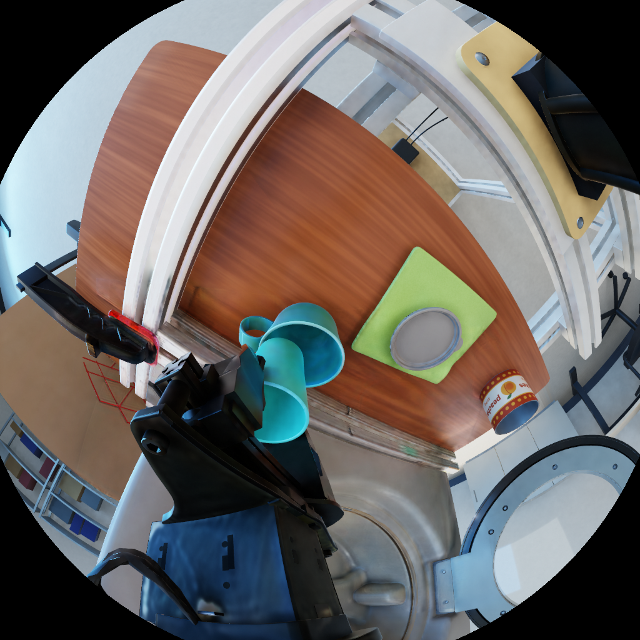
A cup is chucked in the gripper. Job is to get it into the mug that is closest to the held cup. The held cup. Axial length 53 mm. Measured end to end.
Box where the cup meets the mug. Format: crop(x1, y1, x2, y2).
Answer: crop(170, 260, 380, 470)
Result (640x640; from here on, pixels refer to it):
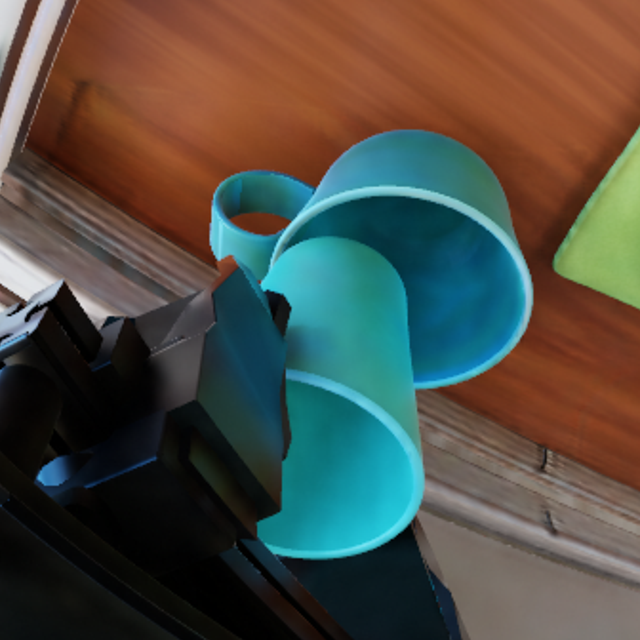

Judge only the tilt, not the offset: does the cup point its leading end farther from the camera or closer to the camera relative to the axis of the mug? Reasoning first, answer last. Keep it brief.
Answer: If it were straight, the cup would be seen about 43° from end-on
It's seen about 33° from end-on
Its back end leans 43 - 33 = 10° closer to the camera, so its leading end points farther from the camera
So: Farther

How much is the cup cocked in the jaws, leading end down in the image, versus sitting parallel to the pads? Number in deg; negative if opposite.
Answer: 1

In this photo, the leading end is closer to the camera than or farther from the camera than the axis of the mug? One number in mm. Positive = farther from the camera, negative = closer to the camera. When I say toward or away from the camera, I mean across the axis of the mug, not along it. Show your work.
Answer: Leading end at (336, 297), mug at (398, 301)
Gap along the axis ≈ 4.1 mm
Pushed straight in, it lands at (339, 285)
Its miss has a component of 3.9 px closer to the camera
Scale that way ≈ 3.43 px/mm
Offset = 3.9 / 3.43 = 1.1 mm
So: -1.1

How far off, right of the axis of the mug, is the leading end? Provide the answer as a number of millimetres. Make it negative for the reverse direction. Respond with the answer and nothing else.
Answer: -13.3

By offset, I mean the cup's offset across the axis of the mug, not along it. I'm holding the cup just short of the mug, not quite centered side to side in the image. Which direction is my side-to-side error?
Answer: Leftward.
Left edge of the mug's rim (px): (276, 274)
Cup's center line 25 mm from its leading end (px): (316, 368)
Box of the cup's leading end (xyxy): [268, 234, 406, 354]
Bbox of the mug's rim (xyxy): [276, 197, 523, 385]
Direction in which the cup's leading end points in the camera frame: [0.01, -0.38, 0.92]
